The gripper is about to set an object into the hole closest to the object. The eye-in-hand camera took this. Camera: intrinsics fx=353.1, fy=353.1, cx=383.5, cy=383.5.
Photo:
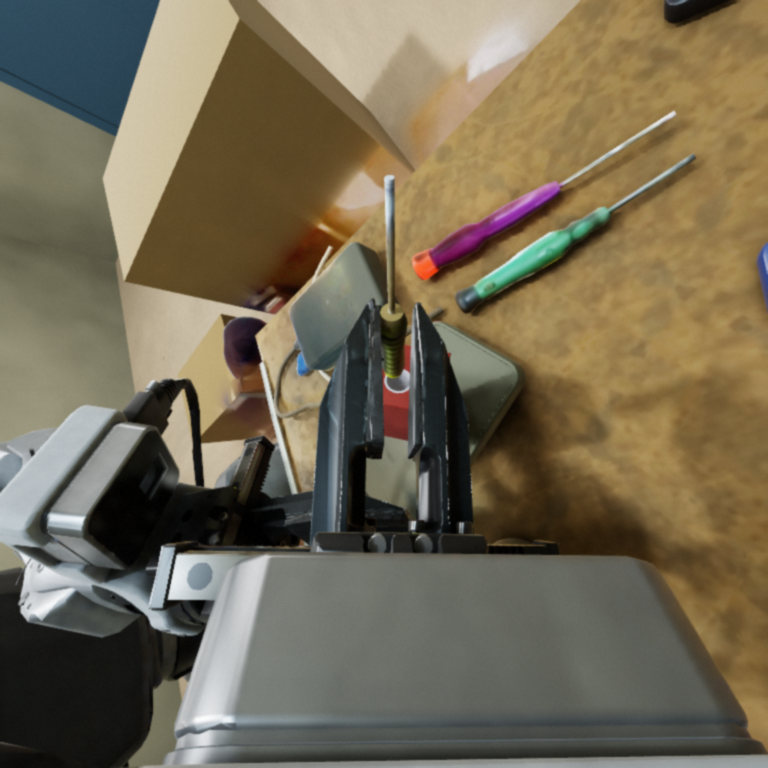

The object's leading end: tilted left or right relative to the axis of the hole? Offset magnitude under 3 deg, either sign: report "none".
none
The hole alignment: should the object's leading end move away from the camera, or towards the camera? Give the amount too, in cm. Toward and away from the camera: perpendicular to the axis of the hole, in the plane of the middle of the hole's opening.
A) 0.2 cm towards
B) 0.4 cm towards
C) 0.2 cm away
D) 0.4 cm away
D
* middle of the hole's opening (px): [398, 380]
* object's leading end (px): [393, 370]
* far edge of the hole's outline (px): [398, 369]
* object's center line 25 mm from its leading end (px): [392, 337]
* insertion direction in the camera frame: [0.02, 0.47, 0.88]
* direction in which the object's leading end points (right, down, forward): [0.04, 0.46, 0.89]
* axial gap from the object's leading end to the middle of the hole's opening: 1.6 cm
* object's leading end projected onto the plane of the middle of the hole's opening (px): [393, 387]
